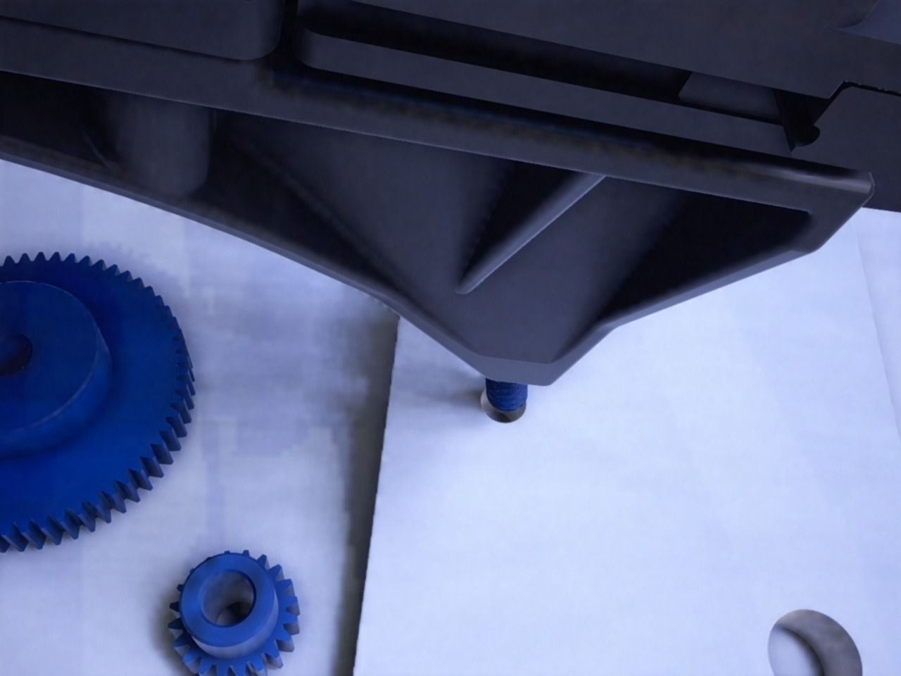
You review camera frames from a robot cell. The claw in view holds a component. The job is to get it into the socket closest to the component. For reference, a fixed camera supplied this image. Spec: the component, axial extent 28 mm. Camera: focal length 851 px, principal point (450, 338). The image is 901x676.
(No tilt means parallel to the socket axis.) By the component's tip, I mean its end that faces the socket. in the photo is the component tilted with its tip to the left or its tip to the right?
right
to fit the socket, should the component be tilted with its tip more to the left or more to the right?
left
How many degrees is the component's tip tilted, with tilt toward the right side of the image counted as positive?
10°
